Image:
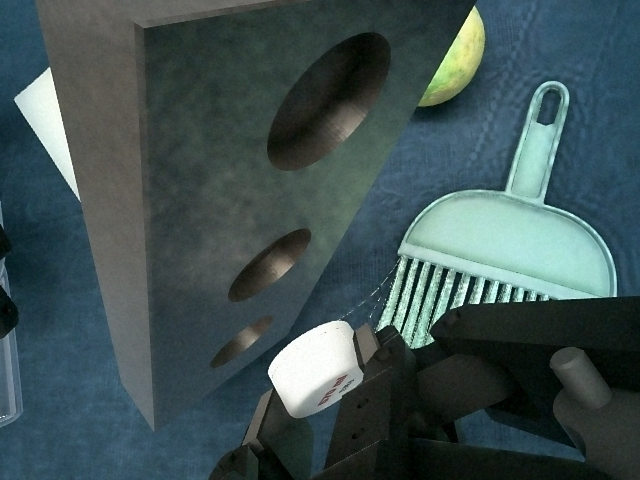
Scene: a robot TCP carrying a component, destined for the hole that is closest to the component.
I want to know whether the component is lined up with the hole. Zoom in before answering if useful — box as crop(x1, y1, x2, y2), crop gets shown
crop(120, 210, 390, 480)
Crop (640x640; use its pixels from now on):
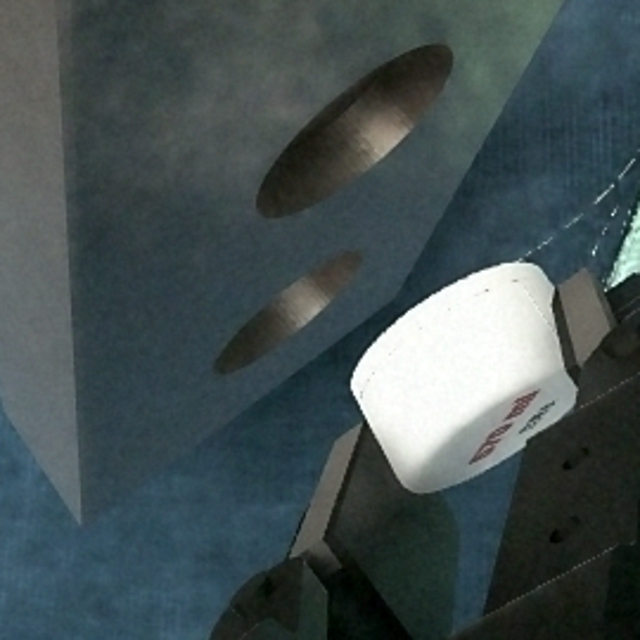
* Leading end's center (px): (448, 329)
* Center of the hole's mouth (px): (358, 133)
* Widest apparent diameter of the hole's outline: 253 px
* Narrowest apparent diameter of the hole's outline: 75 px
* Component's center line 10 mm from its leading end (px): (483, 387)
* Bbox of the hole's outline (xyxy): [255, 43, 453, 218]
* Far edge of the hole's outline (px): (378, 161)
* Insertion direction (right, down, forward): [-0.65, -0.71, 0.27]
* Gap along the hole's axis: 29.1 mm
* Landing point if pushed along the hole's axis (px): (326, 184)
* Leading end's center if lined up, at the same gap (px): (488, 283)
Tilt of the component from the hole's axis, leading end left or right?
Right
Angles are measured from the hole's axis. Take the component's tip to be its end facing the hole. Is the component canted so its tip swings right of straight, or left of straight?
Right
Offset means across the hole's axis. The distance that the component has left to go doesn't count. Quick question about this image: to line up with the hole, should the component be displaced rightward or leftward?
It should be displaced rightward.
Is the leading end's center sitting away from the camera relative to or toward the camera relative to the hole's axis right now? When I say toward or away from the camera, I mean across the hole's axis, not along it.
Away
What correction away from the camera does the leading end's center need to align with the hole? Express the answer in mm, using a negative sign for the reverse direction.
-9.2
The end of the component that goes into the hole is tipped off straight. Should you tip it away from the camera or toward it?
toward
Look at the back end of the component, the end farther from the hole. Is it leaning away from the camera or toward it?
Toward it
